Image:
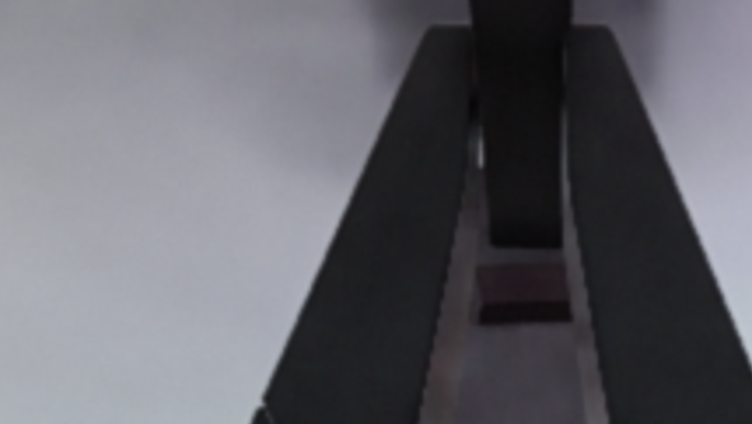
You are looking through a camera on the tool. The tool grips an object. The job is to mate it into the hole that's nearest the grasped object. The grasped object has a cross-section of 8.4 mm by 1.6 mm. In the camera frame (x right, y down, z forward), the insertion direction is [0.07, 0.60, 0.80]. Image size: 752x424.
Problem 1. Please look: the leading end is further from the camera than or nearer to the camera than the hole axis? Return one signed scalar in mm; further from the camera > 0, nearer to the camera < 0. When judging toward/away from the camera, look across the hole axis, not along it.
+4
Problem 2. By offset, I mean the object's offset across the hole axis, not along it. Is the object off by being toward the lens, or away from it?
Away from the lens, 4 mm.
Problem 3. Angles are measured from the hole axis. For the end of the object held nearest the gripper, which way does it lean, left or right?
right
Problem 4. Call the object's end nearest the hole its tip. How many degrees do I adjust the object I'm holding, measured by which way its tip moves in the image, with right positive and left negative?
4°
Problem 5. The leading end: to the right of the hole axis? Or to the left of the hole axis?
Right
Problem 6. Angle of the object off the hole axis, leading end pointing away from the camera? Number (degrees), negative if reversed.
+1
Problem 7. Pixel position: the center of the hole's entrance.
[529, 293]
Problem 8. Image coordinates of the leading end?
[526, 243]
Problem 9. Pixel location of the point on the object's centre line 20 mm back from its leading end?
[525, 156]
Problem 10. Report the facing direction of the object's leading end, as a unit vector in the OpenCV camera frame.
[0.00, 0.59, 0.81]
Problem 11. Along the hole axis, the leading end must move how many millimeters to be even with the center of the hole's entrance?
4 mm
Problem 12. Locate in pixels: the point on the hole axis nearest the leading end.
[526, 279]
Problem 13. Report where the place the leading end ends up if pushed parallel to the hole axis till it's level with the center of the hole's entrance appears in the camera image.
[529, 257]
